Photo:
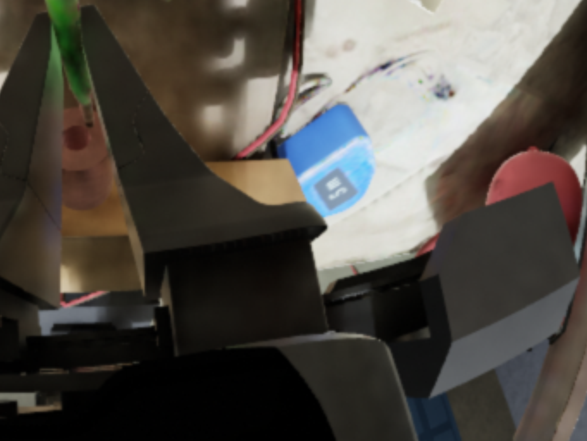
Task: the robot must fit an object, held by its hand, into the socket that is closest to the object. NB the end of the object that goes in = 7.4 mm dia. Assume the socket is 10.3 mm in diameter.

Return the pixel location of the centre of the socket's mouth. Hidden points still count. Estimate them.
[76, 137]
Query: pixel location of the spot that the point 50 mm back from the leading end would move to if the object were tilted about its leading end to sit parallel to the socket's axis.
[81, 20]
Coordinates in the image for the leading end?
[89, 124]
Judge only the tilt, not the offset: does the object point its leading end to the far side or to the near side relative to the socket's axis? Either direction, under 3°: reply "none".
none
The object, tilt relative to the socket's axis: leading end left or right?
Right
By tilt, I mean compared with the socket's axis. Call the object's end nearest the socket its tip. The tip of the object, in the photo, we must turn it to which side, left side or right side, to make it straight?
left
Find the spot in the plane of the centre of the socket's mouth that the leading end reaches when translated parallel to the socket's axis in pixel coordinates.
[90, 136]
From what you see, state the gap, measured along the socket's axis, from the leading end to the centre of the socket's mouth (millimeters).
8.6 mm
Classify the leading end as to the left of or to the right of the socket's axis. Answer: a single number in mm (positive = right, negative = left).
5.2
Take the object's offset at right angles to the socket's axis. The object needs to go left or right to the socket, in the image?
Left
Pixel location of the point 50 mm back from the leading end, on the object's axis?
[66, 20]
